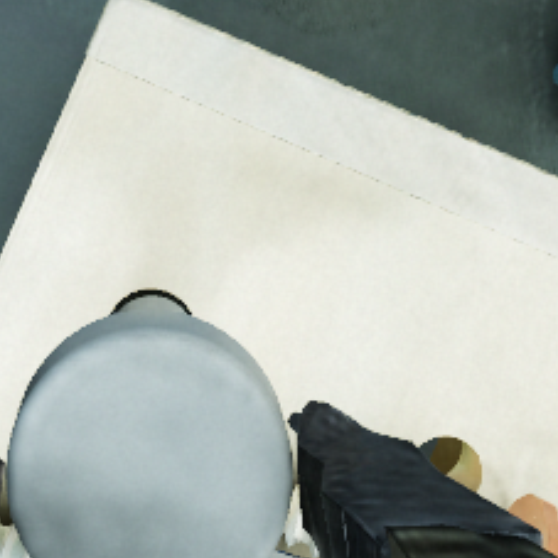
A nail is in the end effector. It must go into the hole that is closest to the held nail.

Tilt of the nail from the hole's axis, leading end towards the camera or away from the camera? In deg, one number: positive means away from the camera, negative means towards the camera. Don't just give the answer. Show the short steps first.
Leading end at [151, 339]
50 mm back along its center line: [149, 462]
If it were straight, that would be at [154, 478]
The difference has a component of 15.5 px towards the camera
At about 8.69 px/mm, that's 15.5 / 8.69 = 1.8 mm
Its rear end leans asin(1.8 / 50) = 2° that way, so its leading end points away from the camera
Answer: 2
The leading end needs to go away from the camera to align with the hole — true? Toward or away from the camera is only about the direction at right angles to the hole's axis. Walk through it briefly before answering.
Leading end at [151, 339], hole at [150, 334]
Gap along the axis ≈ 7.7 mm
Pushed straight in, it lands at [151, 324]
Its miss has a component of 9.8 px towards the camera
Scale that way ≈ 5.95 px/mm
Offset = 9.8 / 5.95 = 1.6 mm
Answer: yes
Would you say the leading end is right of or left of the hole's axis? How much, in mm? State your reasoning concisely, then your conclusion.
Leading end at [151, 339], hole at [150, 334]
Gap along the axis ≈ 7.7 mm
Pushed straight in, it lands at [151, 324]
Its miss has a component of 0.6 px right
Scale that way ≈ 5.95 px/mm
Offset = 0.6 / 5.95 = 0.1 mm
Answer: 0.1 mm right
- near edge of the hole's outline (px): [149, 288]
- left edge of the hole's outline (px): [104, 335]
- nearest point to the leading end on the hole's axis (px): [151, 349]
